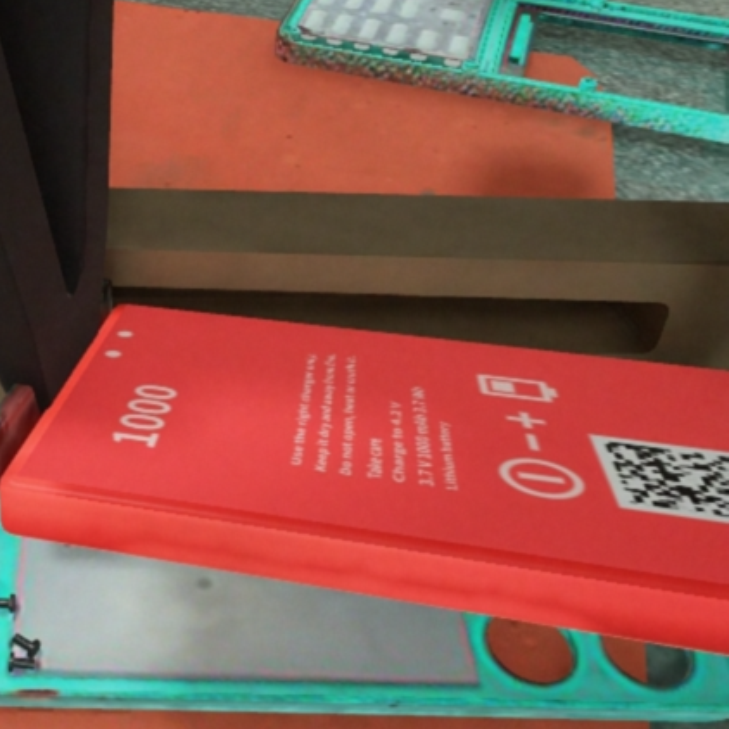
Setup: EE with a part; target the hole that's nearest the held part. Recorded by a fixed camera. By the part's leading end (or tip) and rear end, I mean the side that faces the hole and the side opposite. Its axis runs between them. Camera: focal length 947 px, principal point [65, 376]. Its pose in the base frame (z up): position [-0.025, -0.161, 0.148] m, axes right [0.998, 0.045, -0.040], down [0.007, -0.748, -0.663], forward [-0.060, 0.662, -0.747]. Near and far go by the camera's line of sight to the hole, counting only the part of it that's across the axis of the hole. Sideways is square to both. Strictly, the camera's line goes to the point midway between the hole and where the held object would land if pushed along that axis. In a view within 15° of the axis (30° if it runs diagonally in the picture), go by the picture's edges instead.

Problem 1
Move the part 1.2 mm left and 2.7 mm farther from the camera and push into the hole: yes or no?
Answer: No. Swing the part's rear end 8 degrees right and 13 degrees farther from the camera, pivoting on its leading end. Then make that move, and slide it straight in.
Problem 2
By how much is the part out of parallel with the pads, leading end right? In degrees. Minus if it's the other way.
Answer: 0
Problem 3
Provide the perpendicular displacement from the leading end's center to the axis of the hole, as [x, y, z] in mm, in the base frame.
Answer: [0.1, -0.7, -2.8]
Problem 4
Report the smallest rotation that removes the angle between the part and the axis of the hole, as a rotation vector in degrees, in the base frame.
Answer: [8, 3, 12]
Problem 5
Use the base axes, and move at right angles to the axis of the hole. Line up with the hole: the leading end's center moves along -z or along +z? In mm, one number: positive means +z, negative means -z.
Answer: -2.8
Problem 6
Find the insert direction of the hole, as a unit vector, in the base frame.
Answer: [0.00, 0.97, -0.25]
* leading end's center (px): [387, 349]
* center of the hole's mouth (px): [367, 329]
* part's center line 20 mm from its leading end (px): [391, 432]
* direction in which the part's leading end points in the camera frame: [0.27, -0.42, 0.87]
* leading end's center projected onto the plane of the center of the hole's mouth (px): [369, 308]
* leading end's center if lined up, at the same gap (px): [384, 371]
